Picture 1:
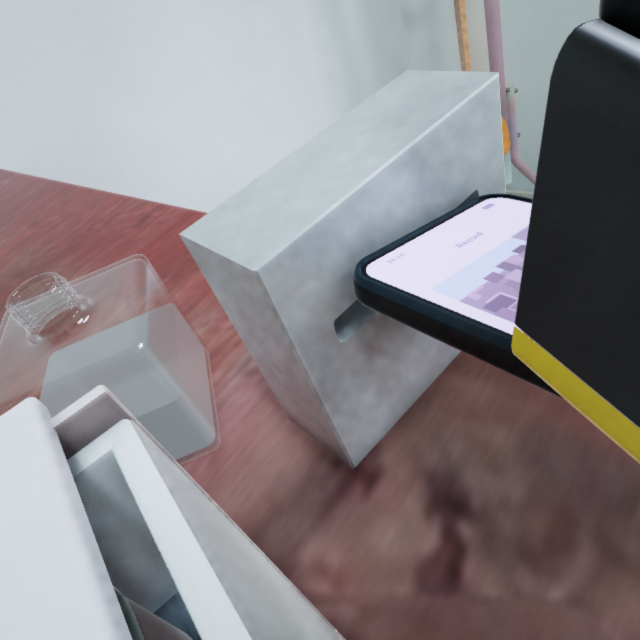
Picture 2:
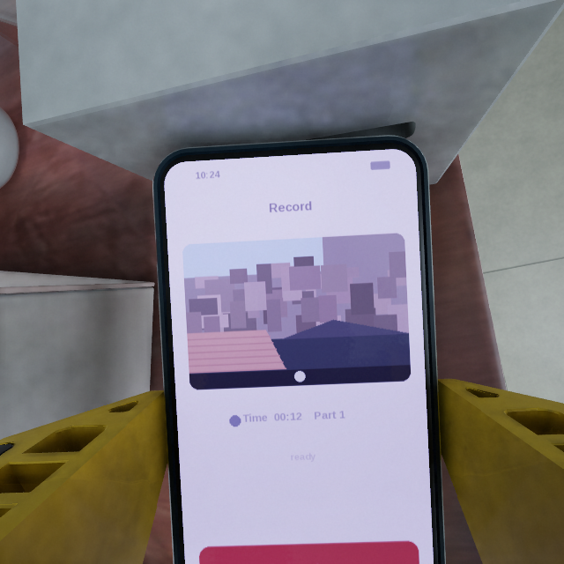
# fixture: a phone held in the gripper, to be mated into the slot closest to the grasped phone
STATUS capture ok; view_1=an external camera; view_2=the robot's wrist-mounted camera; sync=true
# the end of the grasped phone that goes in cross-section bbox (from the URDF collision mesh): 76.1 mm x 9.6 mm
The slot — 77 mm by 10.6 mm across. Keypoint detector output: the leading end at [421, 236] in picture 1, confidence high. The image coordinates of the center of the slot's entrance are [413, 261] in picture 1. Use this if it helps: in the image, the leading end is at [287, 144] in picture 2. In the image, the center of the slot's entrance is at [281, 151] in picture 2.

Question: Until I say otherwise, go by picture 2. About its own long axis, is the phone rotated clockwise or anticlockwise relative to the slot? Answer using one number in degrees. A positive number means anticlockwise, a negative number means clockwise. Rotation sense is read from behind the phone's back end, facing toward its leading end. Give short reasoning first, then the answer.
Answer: Across its leading end, its midline runs from [174, 151] to [403, 138]
Matched to the slot, that would run from [187, 161] to [410, 124]
So it's rolled about 14° clockwise
Answer: -14
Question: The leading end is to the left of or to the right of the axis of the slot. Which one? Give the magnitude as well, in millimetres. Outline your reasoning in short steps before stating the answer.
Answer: Leading end at [287, 144], slot at [281, 151]
Gap along the axis ≈ 1.9 mm
Pushed straight in, it lands at [287, 138]
Its miss has a component of 6.1 px to the right
Scale that way ≈ 3.37 px/mm
Offset = 6.1 / 3.37 = 1.8 mm
Answer: Right, 1.8 mm
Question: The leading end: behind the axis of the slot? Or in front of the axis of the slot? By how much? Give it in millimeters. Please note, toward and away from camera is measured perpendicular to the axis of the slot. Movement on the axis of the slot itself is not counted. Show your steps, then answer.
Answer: Picture 2: leading end at [287, 144], slot at [281, 151]
Picture 1: leading end at [421, 236], slot at [413, 261]
Let g be the gap along the axis, d the offset away from picture 2's camera, and s the offset to the right in picture 2
s ≈ 1.8 mm
In picture 2 it looks -1.7 mm out along the axis: 0.93 g + 0.38 d = -1.7
In picture 1 it looks -8.4 mm across the axis (down is positive): 0.82 d - 0.57 s = -8.4
Solving: g = 1.8 mm, d = -9.0 mm
Answer: In front, 9.0 mm
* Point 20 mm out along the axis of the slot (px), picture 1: [463, 279]
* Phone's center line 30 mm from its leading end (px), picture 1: [503, 262]
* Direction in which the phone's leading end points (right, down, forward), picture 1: [-0.66, -0.36, 0.67]
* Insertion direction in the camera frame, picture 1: [-0.66, -0.35, 0.67]
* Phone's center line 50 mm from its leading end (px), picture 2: [295, 321]
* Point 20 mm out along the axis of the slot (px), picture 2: [285, 215]
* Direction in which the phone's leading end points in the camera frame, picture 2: [-0.05, -1.00, -0.01]
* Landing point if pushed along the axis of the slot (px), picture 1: [417, 235]
